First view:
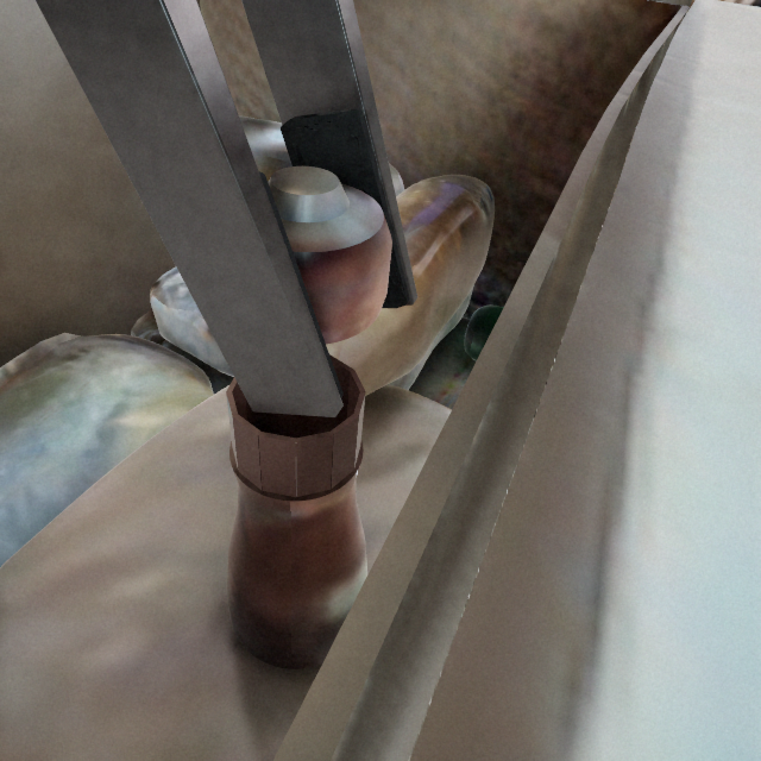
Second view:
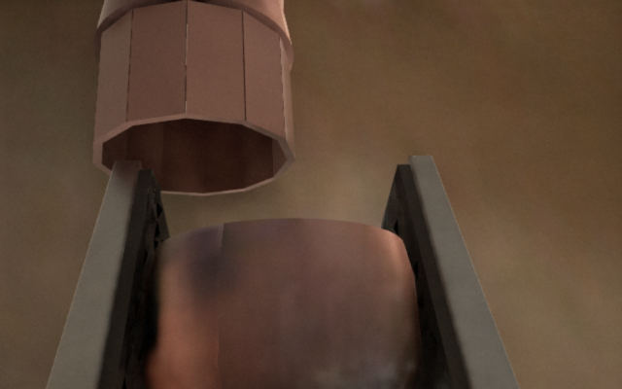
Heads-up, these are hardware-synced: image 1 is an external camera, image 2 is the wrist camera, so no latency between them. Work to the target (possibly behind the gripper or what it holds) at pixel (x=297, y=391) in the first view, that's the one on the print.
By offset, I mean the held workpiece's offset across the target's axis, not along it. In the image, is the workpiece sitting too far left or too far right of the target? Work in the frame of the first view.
Right
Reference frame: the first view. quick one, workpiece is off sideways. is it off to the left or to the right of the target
to the right
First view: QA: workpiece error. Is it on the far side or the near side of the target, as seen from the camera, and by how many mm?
Far side, 14.5 mm
